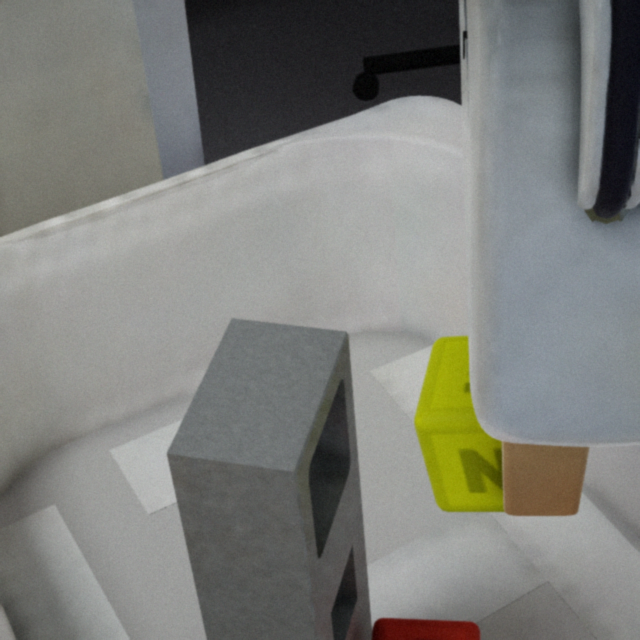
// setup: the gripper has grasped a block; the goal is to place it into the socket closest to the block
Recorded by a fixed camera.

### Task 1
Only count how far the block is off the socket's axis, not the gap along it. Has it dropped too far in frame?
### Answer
No
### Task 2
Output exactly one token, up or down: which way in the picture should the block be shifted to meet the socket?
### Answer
down
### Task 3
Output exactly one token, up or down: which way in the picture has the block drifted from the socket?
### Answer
up
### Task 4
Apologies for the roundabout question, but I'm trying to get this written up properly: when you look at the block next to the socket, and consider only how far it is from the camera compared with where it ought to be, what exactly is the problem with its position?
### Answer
It's too close to the camera
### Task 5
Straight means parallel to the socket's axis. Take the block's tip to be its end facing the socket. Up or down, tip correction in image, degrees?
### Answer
Up 8°
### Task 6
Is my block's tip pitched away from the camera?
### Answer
Yes.
